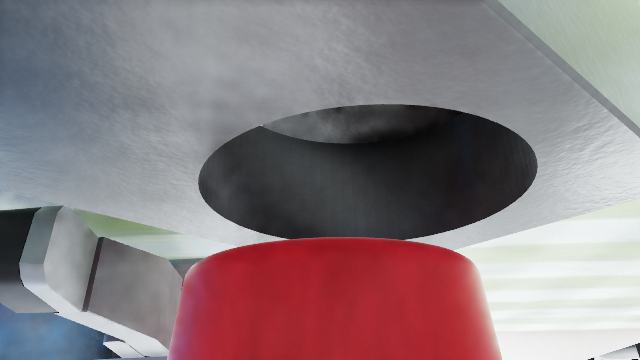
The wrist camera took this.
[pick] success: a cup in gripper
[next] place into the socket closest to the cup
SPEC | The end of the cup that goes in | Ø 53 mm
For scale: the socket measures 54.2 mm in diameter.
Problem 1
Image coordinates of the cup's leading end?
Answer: [331, 272]
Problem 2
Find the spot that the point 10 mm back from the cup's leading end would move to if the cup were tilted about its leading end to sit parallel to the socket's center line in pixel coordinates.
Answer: [333, 333]
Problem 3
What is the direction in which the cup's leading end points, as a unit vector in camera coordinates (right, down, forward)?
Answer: [-0.02, -0.93, 0.37]
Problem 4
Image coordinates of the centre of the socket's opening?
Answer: [364, 192]
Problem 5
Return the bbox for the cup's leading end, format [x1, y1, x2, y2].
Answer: [186, 232, 477, 296]
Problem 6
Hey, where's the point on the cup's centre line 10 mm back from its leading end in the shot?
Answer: [332, 334]
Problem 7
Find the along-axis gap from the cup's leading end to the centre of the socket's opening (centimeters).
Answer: 1.18 cm
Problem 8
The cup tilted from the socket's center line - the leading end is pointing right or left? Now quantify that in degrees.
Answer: 0°
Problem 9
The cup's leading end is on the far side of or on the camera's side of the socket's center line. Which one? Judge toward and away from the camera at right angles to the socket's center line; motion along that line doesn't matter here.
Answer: Far side
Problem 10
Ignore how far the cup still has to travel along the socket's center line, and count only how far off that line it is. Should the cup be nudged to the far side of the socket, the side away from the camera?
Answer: No
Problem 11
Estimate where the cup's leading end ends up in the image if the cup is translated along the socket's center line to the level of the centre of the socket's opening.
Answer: [329, 205]
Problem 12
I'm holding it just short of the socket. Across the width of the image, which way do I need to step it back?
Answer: To the right.
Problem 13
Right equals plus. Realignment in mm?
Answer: 6.1 mm
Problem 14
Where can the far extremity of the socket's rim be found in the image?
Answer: [362, 243]
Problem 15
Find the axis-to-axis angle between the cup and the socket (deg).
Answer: 3°
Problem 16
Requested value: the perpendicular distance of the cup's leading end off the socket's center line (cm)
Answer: 0.80 cm
